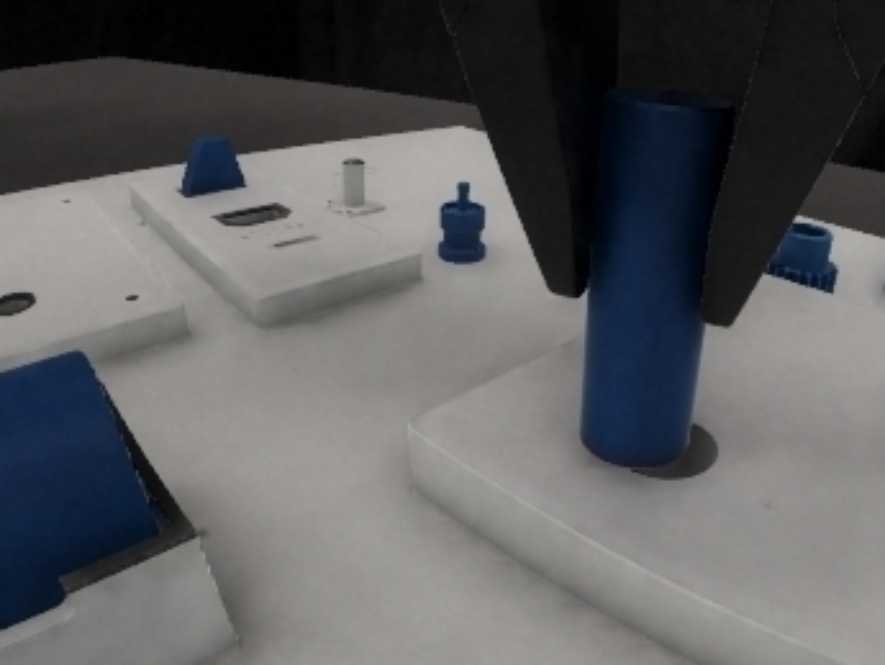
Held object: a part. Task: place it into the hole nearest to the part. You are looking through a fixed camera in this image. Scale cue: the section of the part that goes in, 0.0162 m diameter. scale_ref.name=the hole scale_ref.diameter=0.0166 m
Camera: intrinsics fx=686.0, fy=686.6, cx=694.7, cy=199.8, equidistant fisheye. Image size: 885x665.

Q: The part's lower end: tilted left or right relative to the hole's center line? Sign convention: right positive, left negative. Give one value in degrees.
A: 1

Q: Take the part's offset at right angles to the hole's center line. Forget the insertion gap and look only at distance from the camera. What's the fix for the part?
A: Move it away from the camera.

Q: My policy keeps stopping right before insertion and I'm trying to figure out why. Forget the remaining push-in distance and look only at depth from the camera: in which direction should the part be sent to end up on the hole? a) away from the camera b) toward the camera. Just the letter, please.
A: a

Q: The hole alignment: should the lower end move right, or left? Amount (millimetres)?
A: 4.3 mm right

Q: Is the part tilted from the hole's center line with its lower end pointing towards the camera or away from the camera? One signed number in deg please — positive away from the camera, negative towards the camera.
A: 1

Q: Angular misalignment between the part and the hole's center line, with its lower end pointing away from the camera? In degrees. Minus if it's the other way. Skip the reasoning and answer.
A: 1

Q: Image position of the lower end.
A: (634, 437)

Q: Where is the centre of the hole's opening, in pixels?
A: (662, 444)

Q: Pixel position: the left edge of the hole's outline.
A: (606, 437)

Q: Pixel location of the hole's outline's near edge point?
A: (659, 478)

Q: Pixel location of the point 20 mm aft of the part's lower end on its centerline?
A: (646, 317)

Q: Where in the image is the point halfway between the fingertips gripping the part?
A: (635, 301)

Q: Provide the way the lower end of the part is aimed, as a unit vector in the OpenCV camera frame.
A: [-0.12, 0.96, 0.27]

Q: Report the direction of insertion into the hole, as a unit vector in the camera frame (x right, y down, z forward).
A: [-0.13, 0.96, 0.25]

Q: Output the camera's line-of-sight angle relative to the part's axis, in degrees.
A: 54

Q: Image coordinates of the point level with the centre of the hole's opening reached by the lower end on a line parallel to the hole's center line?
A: (633, 446)

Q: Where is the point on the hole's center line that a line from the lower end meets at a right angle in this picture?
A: (663, 435)

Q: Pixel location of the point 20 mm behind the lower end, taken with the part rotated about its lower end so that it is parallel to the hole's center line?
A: (647, 316)
